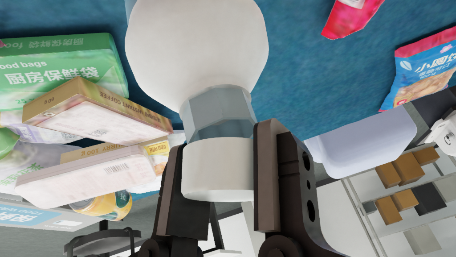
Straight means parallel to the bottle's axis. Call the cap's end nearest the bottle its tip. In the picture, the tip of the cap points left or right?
right
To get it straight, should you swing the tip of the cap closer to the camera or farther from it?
farther
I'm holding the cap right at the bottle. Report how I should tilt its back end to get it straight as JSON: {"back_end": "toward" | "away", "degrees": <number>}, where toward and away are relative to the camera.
{"back_end": "toward", "degrees": 7}
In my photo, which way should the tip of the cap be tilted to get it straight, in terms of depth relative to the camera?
Away from the camera
